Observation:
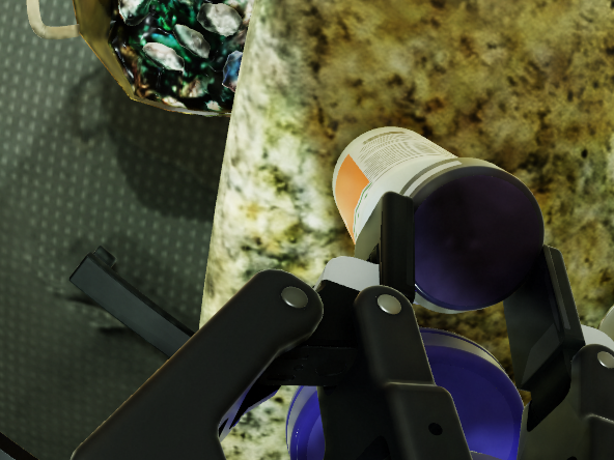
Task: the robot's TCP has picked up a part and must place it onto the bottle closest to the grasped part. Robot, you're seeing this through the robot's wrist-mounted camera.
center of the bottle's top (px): [458, 257]
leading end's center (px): [458, 226]
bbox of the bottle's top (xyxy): [398, 199, 515, 312]
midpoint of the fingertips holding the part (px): [459, 241]
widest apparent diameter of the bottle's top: 123 px
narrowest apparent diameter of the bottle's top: 110 px
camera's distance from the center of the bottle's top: 19.0 cm
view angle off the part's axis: 23 degrees
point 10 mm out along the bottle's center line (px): [469, 269]
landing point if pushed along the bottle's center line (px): [452, 221]

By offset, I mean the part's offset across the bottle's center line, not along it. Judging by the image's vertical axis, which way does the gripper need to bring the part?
Down

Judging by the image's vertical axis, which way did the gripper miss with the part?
Up

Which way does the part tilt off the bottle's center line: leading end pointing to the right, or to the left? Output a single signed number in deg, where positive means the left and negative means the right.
-2

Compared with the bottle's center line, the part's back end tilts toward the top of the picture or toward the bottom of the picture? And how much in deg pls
0 degrees
